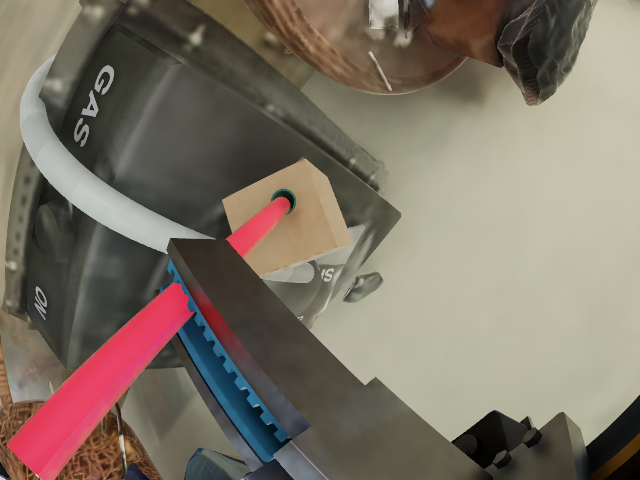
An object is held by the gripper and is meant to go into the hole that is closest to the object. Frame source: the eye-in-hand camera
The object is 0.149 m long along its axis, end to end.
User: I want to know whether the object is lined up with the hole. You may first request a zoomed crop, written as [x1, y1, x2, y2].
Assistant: [230, 180, 330, 280]
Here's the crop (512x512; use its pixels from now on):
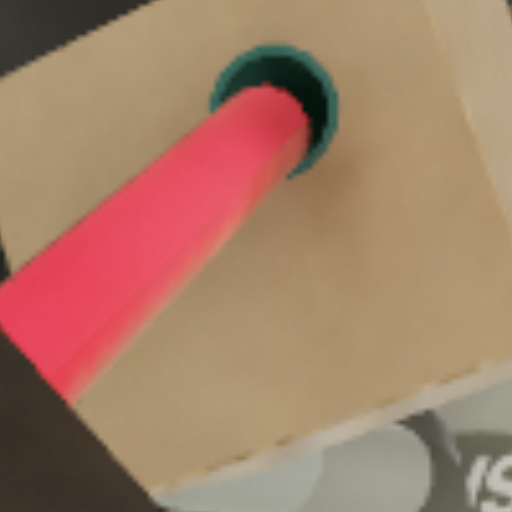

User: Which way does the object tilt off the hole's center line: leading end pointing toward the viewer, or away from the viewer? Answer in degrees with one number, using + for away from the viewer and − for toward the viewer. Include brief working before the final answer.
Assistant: Leading end at (263, 132)
50 mm back along its center line: (102, 275)
If it were straight, that would be at (8, 63)
The difference has a component of 127.4 px toward the viewer
At about 11.5 px/mm, that's 127.4 / 11.5 = 11.1 mm
Its tail end leans asin(11.1 / 50) = 13° that way, so its leading end points away from the viewer
Answer: 13

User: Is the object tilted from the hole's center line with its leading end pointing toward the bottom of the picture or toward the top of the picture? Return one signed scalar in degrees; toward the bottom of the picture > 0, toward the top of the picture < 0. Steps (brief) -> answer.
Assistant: Leading end at (263, 132)
50 mm back along its center line: (102, 275)
If it were straight, that would be at (8, 63)
The difference has a component of 176.9 px toward the bottom of the picture
At about 13.51 px/mm, that's 176.9 / 13.51 = 13.1 mm
Its tail end leans asin(13.1 / 50) = 15° that way, so its leading end points toward the top of the picture
Answer: -15

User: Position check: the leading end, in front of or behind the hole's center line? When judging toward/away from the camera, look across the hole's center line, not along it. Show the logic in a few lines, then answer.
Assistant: Leading end at (263, 132), hole at (272, 112)
Gap along the axis ≈ 4.1 mm
Pushed straight in, it lands at (278, 136)
Its miss has a component of 12.7 px toward the viewer
Scale that way ≈ 8.55 px/mm
Offset = 12.7 / 8.55 = 1.5 mm
Answer: In front

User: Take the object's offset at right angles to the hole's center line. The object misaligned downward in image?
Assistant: Yes

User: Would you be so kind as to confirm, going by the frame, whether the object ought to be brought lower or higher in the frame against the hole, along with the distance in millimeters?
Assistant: Higher, 2.3 mm

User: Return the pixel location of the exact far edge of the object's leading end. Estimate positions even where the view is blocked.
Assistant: (218, 122)

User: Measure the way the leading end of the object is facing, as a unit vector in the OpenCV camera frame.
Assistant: [0.12, -0.32, 0.94]

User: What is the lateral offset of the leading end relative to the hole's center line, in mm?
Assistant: 2.7 mm
